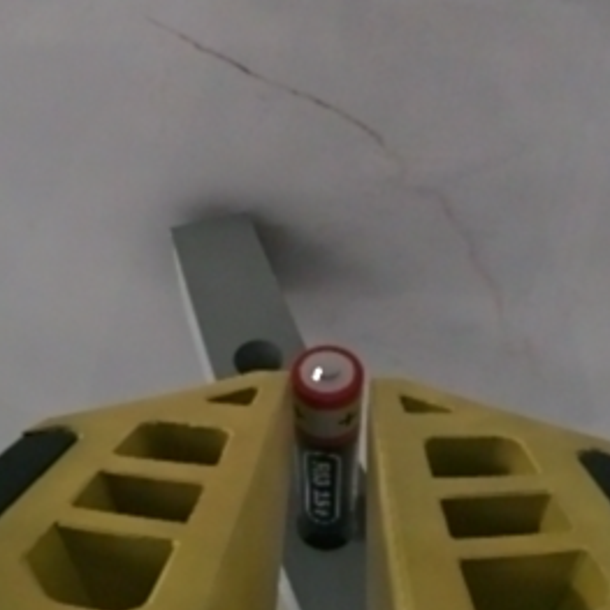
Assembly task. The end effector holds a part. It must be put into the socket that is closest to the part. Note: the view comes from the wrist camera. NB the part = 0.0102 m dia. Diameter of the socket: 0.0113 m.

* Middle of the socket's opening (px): (326, 524)
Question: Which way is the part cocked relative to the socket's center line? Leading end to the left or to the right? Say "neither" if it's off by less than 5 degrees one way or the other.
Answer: neither
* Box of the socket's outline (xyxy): [296, 498, 356, 551]
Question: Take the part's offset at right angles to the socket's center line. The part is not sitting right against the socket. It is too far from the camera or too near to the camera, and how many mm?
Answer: Too far from the camera, by 1.5 mm.
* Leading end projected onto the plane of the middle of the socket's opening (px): (326, 517)
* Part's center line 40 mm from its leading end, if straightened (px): (332, 402)
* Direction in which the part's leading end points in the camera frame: [-0.02, 0.85, 0.52]
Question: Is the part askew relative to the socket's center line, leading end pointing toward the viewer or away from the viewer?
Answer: Toward
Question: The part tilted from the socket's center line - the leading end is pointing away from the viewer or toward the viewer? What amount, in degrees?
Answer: Toward, 4 degrees
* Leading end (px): (327, 511)
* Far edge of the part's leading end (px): (328, 488)
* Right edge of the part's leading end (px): (354, 512)
